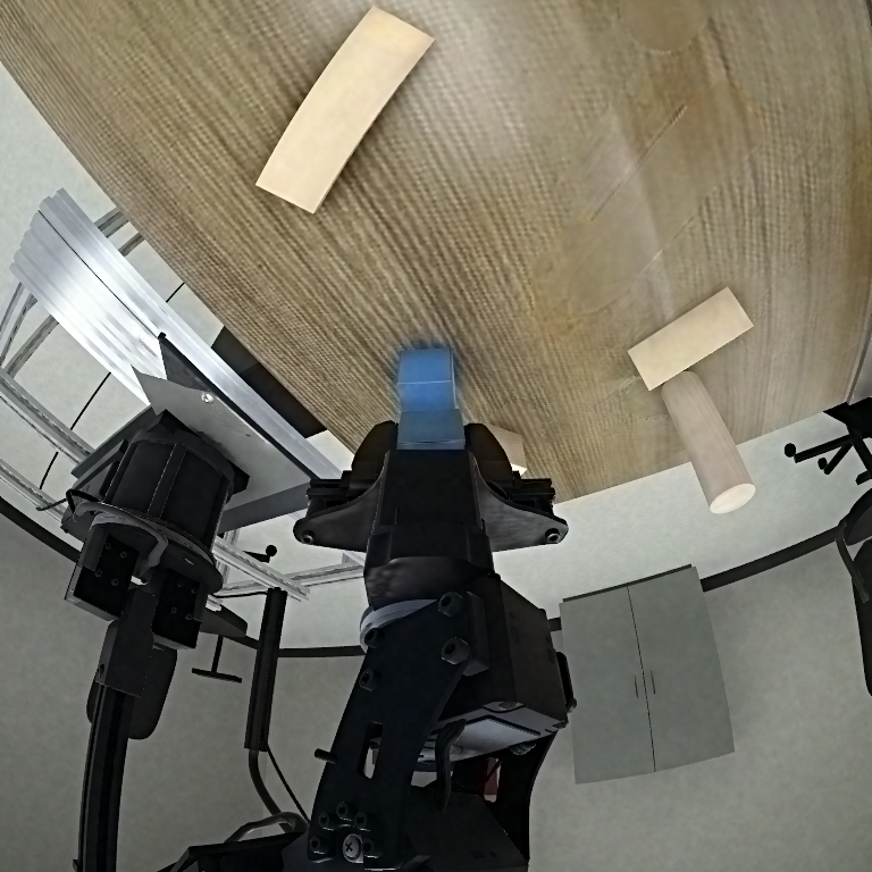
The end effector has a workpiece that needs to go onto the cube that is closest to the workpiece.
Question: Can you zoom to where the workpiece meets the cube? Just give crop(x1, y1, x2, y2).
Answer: crop(390, 350, 510, 470)
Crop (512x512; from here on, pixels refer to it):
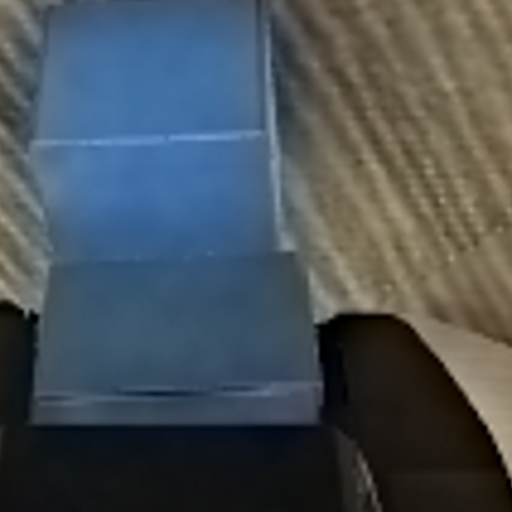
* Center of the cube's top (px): (161, 228)
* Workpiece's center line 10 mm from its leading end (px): (181, 409)
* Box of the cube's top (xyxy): [26, 129, 285, 318]
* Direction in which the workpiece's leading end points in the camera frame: [-0.01, -0.51, 0.86]
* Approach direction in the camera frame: [0.00, -0.75, 0.66]
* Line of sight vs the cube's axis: 44°
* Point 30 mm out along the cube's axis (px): (156, 411)
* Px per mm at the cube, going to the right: 8.0
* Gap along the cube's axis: 22 mm
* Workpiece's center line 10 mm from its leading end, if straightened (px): (180, 429)
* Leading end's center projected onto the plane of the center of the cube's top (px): (182, 231)

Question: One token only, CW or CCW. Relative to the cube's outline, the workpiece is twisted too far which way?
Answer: CW

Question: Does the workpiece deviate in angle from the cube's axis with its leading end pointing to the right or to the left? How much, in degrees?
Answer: 0°

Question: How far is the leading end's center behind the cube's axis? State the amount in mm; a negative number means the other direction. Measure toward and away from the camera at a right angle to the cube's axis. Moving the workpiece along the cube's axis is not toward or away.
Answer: 0

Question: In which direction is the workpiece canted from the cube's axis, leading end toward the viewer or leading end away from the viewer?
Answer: Away

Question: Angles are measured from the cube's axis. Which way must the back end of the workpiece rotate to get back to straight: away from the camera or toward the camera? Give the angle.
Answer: Away from the camera, 18°

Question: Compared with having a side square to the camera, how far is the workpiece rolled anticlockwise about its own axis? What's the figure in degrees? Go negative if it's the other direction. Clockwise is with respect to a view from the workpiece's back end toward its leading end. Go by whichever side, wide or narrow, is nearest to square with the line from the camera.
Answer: +3

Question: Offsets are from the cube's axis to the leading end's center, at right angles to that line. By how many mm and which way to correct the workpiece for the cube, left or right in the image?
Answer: 3 mm left

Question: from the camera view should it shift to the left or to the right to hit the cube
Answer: to the left
